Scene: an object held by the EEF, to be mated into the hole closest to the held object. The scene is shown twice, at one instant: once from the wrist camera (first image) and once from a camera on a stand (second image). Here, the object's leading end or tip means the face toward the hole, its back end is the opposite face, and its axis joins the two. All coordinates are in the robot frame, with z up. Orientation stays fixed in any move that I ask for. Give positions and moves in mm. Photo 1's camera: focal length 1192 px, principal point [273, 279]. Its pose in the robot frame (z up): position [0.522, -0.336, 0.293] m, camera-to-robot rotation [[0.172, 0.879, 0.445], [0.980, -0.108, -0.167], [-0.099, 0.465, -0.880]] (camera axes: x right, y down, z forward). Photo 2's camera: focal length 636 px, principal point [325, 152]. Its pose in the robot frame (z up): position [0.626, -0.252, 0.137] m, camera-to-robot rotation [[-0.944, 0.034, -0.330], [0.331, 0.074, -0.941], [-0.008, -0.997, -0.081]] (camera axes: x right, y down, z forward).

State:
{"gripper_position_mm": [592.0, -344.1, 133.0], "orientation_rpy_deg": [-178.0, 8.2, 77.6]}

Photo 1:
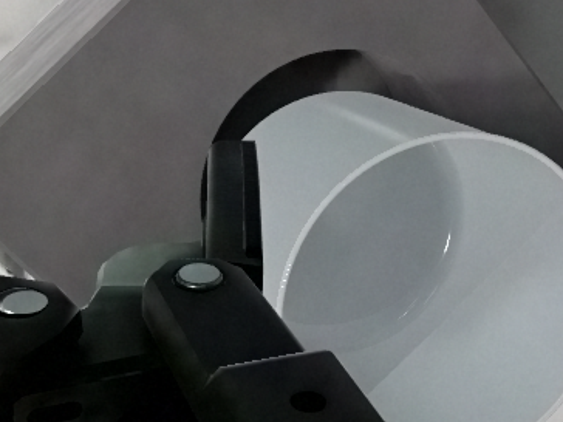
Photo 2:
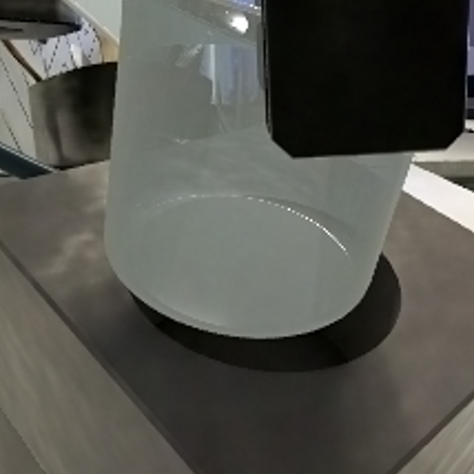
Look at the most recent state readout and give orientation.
[-178.0, 8.2, 77.6]
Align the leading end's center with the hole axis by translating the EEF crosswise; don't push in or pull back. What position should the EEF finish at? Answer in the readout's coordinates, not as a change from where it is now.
[587.4, -342.3, 131.8]
